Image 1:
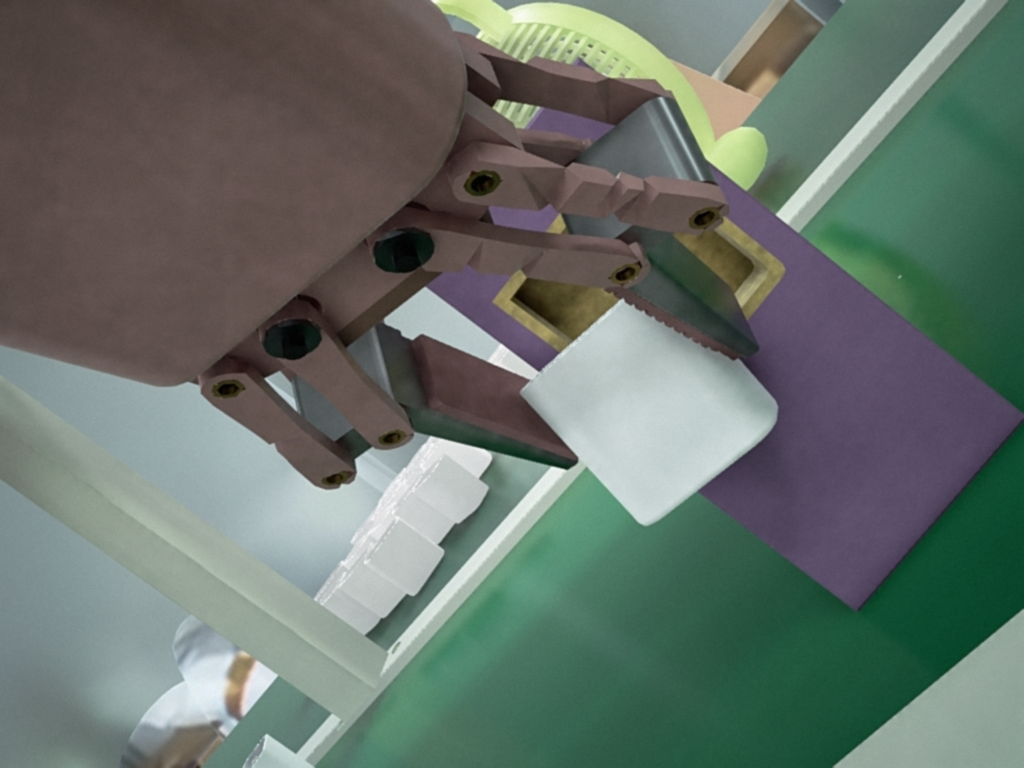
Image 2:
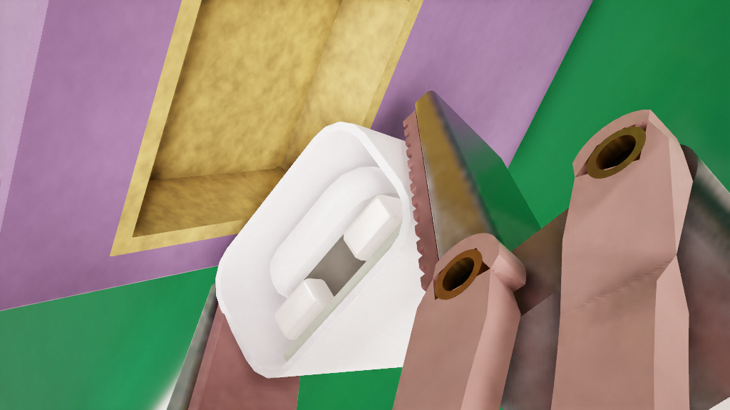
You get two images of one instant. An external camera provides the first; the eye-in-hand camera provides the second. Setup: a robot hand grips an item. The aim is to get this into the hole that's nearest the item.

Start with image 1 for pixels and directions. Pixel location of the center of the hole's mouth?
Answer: (641, 284)
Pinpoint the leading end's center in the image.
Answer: (657, 384)
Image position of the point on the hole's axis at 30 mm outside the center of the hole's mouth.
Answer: (657, 297)
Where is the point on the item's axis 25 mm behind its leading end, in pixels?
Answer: (643, 410)
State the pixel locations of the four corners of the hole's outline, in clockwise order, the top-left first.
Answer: (623, 150), (772, 269), (657, 412), (509, 299)
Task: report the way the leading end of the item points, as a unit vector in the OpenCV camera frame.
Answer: [0.26, -0.24, 0.94]
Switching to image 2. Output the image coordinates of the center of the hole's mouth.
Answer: (283, 108)
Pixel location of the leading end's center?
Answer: (350, 210)
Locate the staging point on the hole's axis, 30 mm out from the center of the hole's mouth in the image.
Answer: (404, 194)
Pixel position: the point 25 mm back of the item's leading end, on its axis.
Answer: (415, 306)
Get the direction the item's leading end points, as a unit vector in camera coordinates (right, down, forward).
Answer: [-0.49, -0.70, 0.52]
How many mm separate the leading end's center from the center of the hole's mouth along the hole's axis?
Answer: 10 mm
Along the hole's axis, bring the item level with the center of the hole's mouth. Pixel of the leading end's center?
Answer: (316, 184)
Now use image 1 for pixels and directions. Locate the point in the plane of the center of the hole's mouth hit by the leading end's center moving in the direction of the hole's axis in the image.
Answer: (652, 377)
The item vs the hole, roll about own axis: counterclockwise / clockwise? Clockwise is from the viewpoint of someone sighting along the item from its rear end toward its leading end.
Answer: clockwise
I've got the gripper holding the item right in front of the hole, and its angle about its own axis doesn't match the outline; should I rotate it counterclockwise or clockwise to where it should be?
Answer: Rotate it 9.3° counterclockwise.
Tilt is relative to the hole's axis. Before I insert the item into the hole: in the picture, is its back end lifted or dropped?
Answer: Dropped
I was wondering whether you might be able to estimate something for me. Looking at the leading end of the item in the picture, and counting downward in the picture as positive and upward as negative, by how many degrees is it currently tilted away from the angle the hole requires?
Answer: -3.6°
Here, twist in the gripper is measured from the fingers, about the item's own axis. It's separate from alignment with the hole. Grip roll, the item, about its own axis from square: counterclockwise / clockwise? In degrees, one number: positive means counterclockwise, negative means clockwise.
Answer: 6.4
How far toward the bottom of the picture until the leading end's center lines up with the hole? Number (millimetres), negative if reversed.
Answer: -25
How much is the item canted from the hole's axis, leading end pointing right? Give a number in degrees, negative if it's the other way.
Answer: 15.4
